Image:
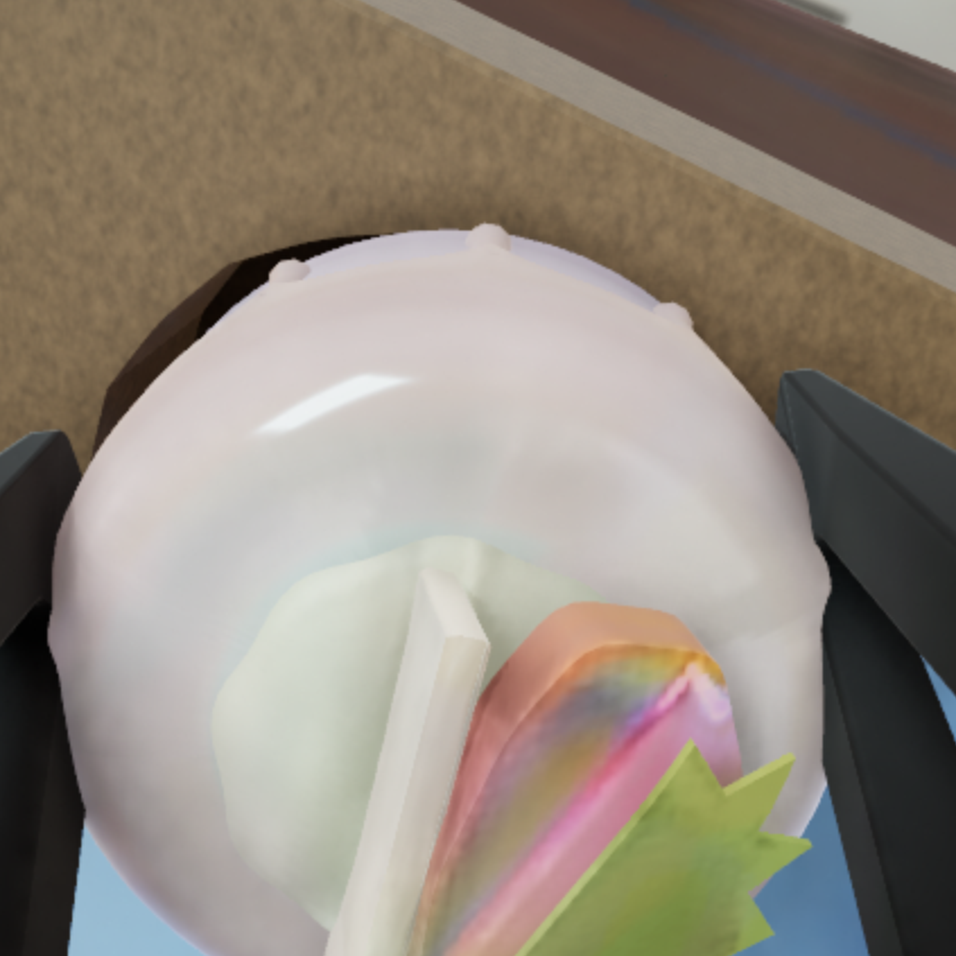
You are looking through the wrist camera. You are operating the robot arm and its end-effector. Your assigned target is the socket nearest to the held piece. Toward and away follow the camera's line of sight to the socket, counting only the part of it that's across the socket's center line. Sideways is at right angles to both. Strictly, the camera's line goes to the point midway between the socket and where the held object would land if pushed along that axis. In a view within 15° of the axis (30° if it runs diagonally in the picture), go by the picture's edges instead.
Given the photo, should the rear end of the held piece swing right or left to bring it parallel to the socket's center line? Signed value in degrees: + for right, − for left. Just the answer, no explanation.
-6

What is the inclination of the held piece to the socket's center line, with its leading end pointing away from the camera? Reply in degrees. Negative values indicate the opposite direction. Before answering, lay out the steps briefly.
Leading end at (451,554)
50 mm back along its center line: (440,830)
If it were straight, that would be at (345,854)
The difference has a component of 53.4 px closer to the camera
At about 11.79 px/mm, that's 53.4 / 11.79 = 4.5 mm
Its rear end leans asin(4.5 / 50) = 5° that way, so its leading end points farther from the camera
Answer: +5

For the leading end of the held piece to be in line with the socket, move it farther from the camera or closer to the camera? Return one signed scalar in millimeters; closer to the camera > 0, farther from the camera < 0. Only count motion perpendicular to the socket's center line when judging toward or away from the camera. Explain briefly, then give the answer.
Leading end at (451,554), socket at (393,552)
Gap along the axis ≈ 4.9 mm
Pushed straight in, it lands at (458,535)
Its miss has a component of 40.5 px closer to the camera
Scale that way ≈ 8.39 px/mm
Offset = 40.5 / 8.39 = 4.8 mm
Answer: -4.8
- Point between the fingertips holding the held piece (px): (429,461)
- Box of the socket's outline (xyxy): [87, 234, 713, 816]
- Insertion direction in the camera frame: [0.13, -0.39, 0.91]
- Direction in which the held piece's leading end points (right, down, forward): [-0.01, -0.35, 0.94]
